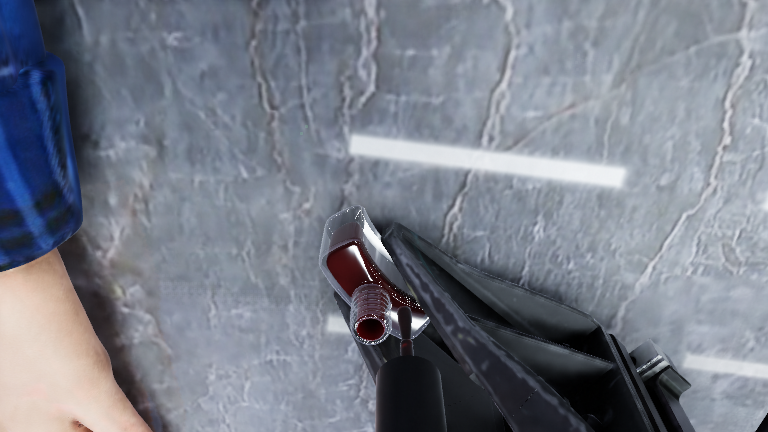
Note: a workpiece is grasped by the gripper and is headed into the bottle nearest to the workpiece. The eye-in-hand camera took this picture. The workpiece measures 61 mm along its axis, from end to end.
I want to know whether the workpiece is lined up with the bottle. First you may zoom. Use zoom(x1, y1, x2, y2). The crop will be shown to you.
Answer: zoom(320, 230, 490, 400)
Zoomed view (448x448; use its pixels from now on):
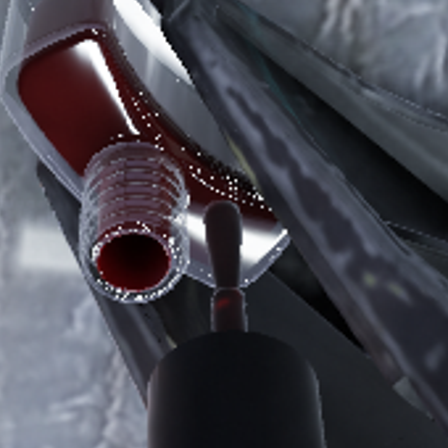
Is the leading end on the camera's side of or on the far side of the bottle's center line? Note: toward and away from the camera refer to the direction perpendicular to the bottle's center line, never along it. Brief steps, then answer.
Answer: Leading end at (221, 210), bottle at (133, 262)
Gap along the axis ≈ 0.8 mm
Pushed straight in, it lands at (221, 205)
Its miss has a component of 58.6 px towards the camera
Scale that way ≈ 7.72 px/mm
Offset = 58.6 / 7.72 = 7.6 mm
Final answer: Camera's side
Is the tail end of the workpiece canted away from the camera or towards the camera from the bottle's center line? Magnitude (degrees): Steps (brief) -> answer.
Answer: If it were straight, the workpiece would be seen about 37° from end-on
It's seen about 39° from end-on
Its tail end leans 39 - 37 = 2° away from the camera, so its leading end points towards the camera
Final answer: Away, 2°
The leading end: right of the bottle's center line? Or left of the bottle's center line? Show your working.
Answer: Leading end at (221, 210), bottle at (133, 262)
Gap along the axis ≈ 0.8 mm
Pushed straight in, it lands at (221, 205)
Its miss has a component of 87.5 px right
Scale that way ≈ 9.58 px/mm
Offset = 87.5 / 9.58 = 9.1 mm
Final answer: Right
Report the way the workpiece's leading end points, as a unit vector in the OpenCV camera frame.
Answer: [0.00, -0.50, 0.87]
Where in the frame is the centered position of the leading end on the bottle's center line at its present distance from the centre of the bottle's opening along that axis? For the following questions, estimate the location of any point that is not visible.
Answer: (133, 267)
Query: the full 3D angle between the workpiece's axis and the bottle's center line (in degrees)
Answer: 3°
